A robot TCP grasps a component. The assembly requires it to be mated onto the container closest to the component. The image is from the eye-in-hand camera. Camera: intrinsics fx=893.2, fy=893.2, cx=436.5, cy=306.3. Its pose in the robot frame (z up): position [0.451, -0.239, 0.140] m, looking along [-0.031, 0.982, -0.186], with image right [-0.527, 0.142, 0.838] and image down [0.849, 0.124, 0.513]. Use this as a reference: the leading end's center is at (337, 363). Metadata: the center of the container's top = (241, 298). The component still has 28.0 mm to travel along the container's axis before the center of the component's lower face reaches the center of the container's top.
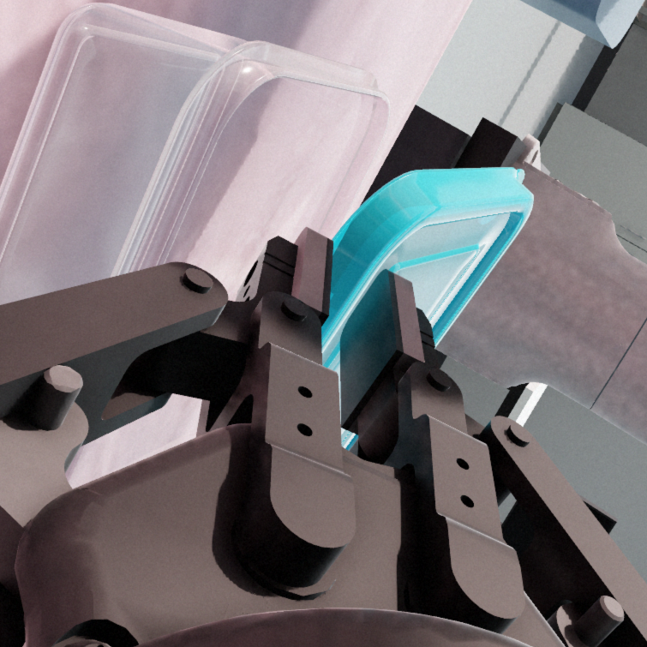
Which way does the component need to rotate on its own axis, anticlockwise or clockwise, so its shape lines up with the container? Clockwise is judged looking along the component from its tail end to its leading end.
clockwise

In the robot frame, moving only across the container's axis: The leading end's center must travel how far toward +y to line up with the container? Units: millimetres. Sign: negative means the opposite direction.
-23

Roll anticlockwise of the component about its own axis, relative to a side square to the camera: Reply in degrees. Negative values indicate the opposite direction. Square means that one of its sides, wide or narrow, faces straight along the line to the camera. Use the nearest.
30

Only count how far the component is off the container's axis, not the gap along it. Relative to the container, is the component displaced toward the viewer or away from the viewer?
Away from the viewer

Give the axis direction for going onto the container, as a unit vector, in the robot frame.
[0.00, 0.00, -1.00]

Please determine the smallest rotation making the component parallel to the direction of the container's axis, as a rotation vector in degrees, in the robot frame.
[-2, -9, 0]

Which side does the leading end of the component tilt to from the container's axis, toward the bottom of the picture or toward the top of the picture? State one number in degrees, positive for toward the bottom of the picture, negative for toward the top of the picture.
-9

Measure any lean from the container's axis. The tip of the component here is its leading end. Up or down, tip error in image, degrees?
Up 9°

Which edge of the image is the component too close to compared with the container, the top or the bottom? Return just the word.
bottom

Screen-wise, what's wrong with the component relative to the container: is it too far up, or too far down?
It's too far down on the screen.

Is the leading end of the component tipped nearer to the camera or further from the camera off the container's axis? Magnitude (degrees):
further, 1 degree

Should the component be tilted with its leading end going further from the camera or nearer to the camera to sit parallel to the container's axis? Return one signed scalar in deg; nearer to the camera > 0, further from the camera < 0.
1
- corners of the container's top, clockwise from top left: (248, 59), (405, 95), (237, 438), (35, 551)
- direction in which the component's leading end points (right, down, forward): [-0.74, -0.64, 0.23]
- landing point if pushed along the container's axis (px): (262, 315)
